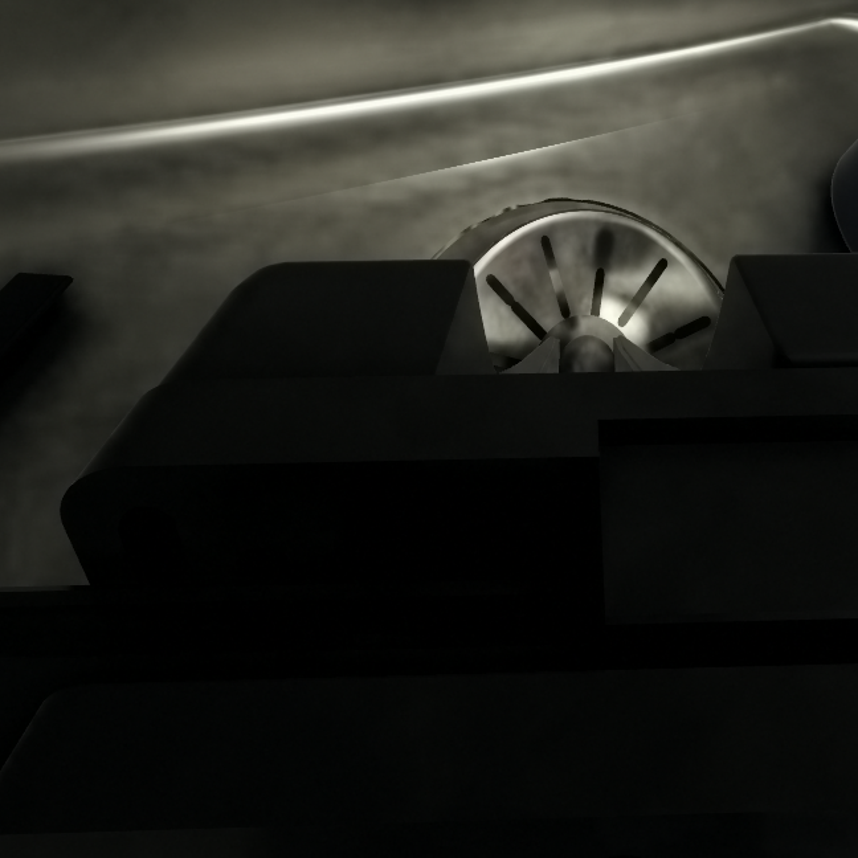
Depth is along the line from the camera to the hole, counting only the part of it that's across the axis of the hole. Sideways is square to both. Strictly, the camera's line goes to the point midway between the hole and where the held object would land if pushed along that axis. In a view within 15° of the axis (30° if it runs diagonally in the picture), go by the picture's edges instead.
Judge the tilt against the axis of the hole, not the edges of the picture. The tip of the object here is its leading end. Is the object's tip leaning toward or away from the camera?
It's leaning away from the camera.
